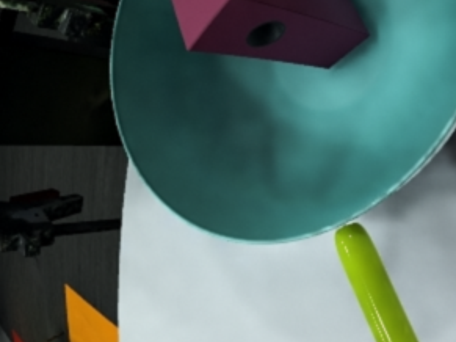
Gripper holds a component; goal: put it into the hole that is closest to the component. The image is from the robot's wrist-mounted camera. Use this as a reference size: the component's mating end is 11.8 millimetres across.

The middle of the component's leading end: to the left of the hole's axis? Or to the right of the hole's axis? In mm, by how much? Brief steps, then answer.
Leading end at (346, 227), hole at (266, 34)
Gap along the axis ≈ 75.1 mm
Pushed straight in, it lands at (261, 35)
Its miss has a component of 4.8 px to the left
Scale that way ≈ 2.77 px/mm
Offset = 4.8 / 2.77 = 1.7 mm
Answer: left, 1.7 mm

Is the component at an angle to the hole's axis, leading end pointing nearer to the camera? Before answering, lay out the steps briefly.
If it were straight, the component would be seen about 87° from end-on
It's seen about 77° from end-on
Its rear end leans 87 - 77 = 10° nearer to the camera, so its leading end points further from the camera
Answer: no

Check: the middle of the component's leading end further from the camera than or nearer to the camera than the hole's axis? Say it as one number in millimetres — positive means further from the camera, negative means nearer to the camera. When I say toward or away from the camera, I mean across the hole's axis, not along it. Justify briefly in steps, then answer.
Leading end at (346, 227), hole at (266, 34)
Gap along the axis ≈ 75.1 mm
Pushed straight in, it lands at (261, 35)
Its miss has a component of 0.9 px nearer to the camera
Scale that way ≈ 1.46 px/mm
Offset = 0.9 / 1.46 = 0.6 mm
Answer: -0.6
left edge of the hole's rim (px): (249, 42)
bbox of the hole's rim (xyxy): [248, 22, 283, 45]
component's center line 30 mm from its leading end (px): (386, 315)
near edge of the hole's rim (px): (262, 25)
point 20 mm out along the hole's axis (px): (285, 78)
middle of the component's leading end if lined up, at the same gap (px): (351, 225)
